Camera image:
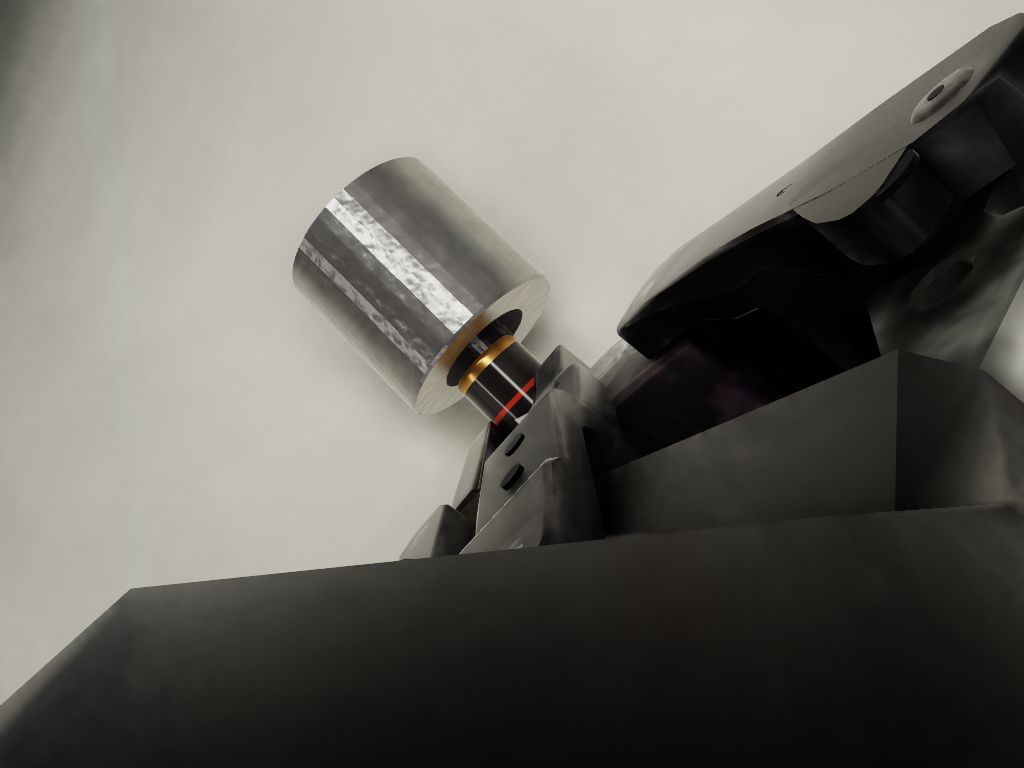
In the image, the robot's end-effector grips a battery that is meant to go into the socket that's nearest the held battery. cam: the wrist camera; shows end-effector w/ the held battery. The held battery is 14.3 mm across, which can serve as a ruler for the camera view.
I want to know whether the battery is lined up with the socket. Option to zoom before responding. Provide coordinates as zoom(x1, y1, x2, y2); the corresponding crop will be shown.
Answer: zoom(410, 260, 590, 440)
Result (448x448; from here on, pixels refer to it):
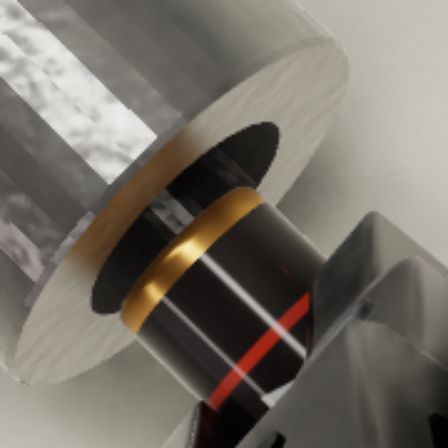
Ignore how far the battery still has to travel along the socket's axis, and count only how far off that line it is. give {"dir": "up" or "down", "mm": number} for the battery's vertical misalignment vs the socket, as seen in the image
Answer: {"dir": "down", "mm": 1.8}
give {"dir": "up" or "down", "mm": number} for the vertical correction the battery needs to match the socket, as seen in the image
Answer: {"dir": "up", "mm": 1.8}
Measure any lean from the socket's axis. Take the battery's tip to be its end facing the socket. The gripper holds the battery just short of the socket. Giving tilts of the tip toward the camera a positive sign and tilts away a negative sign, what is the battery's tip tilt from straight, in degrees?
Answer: +7°
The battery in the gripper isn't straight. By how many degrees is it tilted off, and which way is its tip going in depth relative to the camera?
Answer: 7°, tip toward the camera
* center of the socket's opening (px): x=186, y=220
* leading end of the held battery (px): x=180, y=248
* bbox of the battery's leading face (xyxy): [112, 179, 246, 316]
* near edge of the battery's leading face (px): x=170, y=238
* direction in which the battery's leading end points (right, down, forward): [-0.71, -0.69, 0.10]
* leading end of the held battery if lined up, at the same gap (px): x=202, y=235
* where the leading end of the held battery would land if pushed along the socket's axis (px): x=164, y=232
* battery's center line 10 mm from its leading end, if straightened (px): x=274, y=341
